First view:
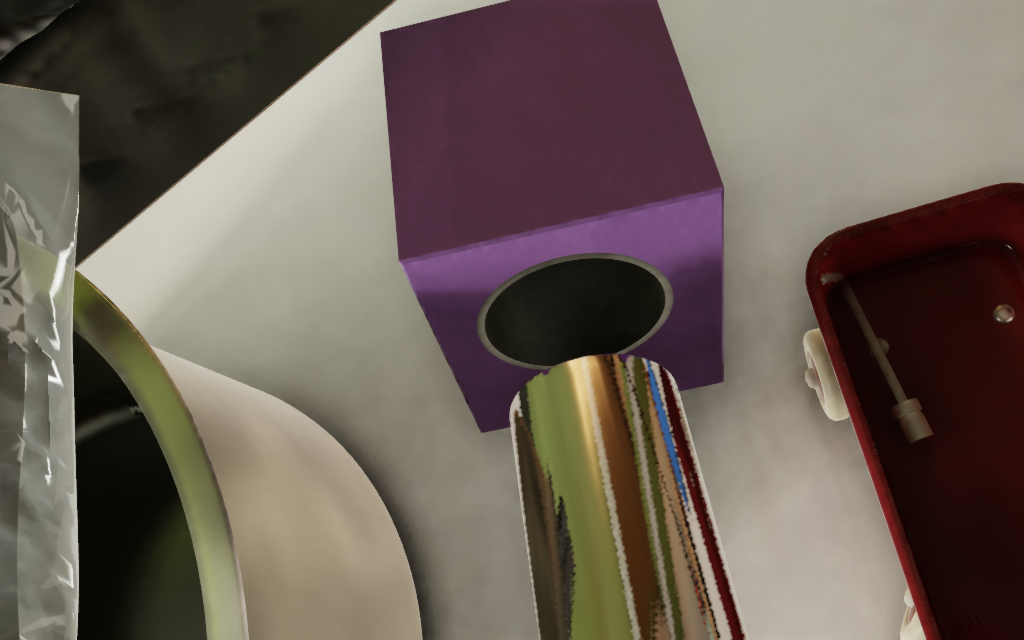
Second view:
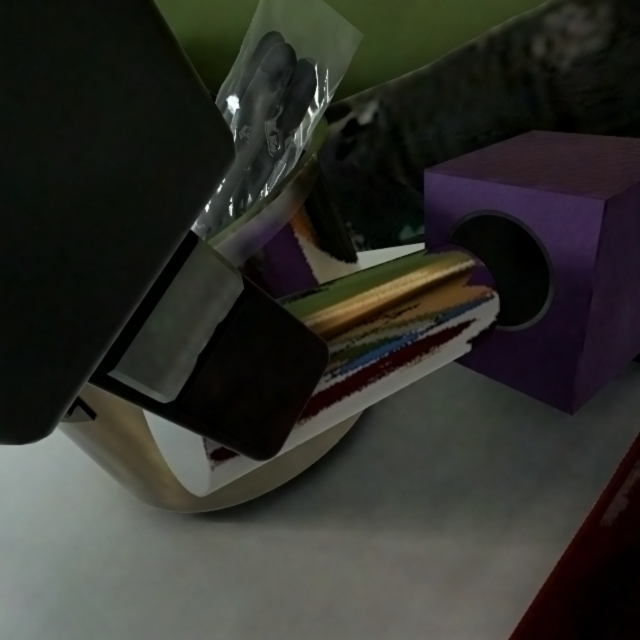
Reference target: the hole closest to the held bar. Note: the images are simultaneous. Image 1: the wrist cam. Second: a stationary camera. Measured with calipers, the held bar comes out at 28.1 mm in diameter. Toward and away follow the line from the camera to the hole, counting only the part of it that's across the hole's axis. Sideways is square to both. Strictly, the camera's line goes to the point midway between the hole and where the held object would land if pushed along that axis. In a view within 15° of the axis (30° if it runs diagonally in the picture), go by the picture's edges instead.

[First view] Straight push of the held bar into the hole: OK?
Not yet. Tilt the held bar's back end 5.5 degrees away from the viewer, pivoting on its leading end. Then guide it straight in.
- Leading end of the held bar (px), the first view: (593, 405)
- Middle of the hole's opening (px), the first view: (575, 316)
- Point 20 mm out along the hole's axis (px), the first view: (596, 415)
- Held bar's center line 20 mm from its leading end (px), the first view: (615, 513)
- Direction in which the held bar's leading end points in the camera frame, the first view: [-0.11, -0.76, 0.64]
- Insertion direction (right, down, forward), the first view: [-0.13, -0.81, 0.57]
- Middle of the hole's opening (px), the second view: (493, 272)
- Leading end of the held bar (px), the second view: (452, 297)
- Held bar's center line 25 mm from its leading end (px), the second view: (383, 327)
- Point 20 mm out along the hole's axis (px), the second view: (447, 299)
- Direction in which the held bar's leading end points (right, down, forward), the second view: [0.77, -0.30, 0.56]
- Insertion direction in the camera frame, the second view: [0.76, -0.38, 0.52]
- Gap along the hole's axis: 17.9 mm
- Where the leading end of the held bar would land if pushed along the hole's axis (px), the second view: (493, 273)
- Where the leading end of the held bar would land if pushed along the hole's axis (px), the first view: (575, 317)
